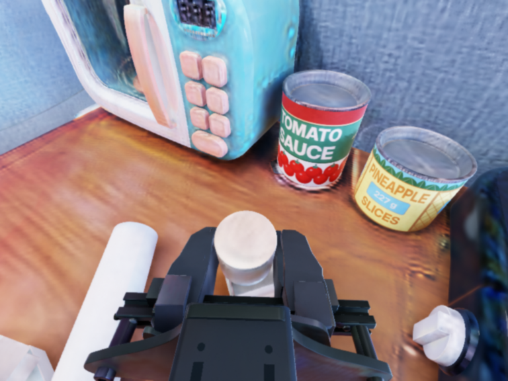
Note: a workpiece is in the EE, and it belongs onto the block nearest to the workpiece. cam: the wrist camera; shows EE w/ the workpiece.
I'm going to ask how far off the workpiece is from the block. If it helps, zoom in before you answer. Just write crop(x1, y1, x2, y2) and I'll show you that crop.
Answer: crop(190, 210, 330, 350)
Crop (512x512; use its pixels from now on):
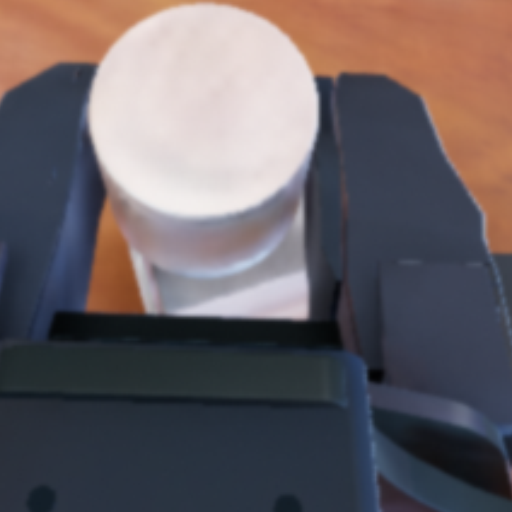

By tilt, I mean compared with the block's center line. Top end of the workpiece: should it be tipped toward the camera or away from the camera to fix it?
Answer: away

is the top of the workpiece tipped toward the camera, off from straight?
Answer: yes
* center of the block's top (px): (232, 199)
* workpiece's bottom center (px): (205, 179)
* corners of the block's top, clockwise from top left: (116, 147), (290, 99), (358, 254), (163, 318)
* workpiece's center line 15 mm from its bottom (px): (204, 144)
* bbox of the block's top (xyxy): [116, 99, 358, 318]
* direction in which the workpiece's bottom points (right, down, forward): [-0.02, 0.56, 0.83]
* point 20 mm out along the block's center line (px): (235, 135)
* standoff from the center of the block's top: 7 mm
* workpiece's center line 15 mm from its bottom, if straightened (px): (205, 129)
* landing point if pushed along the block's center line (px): (205, 202)
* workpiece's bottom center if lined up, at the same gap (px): (233, 177)
